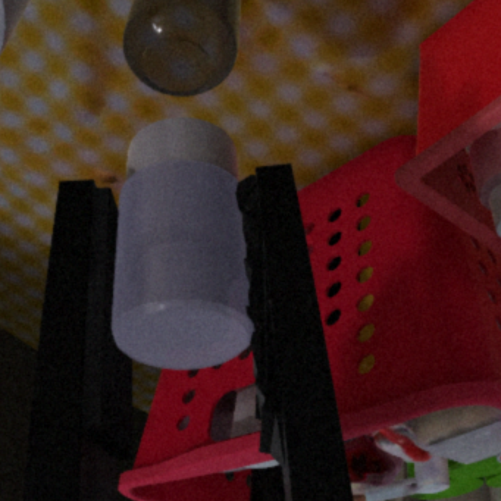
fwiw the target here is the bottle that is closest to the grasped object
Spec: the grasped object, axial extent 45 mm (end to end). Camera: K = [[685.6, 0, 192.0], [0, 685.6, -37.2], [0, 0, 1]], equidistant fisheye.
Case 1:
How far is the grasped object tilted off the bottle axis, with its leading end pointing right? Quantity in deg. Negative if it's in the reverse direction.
-6.0

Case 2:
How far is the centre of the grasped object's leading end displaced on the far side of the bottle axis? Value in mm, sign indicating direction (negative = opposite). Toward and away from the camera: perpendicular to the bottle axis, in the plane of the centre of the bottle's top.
-3

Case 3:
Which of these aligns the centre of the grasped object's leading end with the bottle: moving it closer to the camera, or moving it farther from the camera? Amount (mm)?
3 mm farther

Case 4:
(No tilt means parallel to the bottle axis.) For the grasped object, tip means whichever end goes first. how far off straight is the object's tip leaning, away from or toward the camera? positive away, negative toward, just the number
+1.7°

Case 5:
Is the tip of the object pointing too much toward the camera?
No

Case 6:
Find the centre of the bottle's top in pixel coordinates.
(175, 68)

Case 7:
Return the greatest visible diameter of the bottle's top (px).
72

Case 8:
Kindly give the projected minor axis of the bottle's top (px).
55

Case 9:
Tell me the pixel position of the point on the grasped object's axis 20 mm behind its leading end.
(182, 229)

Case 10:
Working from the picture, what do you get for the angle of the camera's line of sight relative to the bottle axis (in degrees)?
39.8

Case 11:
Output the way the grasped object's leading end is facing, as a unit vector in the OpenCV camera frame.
[-0.01, -0.49, 0.87]

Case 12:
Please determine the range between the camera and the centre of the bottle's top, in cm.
17.3 cm

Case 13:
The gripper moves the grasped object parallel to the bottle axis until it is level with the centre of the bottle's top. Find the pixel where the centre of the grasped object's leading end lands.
(196, 63)

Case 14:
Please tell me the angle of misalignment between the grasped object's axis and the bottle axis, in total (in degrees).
6.2
